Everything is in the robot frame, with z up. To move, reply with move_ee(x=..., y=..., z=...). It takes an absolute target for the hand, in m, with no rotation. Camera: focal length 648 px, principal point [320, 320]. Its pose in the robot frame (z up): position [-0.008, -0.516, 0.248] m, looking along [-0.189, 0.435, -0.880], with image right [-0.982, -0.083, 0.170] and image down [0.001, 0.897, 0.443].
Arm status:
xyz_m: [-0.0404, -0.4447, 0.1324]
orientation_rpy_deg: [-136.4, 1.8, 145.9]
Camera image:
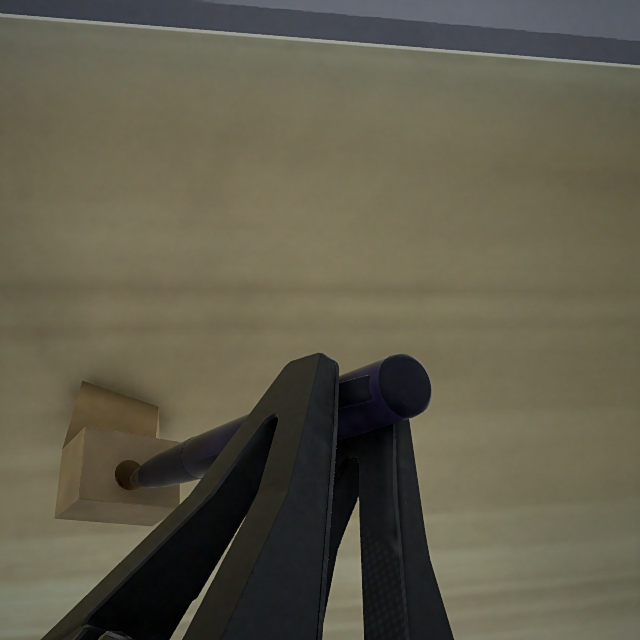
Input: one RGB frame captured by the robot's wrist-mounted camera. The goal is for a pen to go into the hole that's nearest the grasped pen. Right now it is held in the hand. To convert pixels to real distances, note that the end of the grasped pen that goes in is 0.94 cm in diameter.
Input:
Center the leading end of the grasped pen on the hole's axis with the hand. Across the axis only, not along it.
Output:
move_ee(x=-0.0388, y=-0.4463, z=0.1315)

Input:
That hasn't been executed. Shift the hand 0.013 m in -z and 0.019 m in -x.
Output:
move_ee(x=-0.0594, y=-0.4447, z=0.1194)
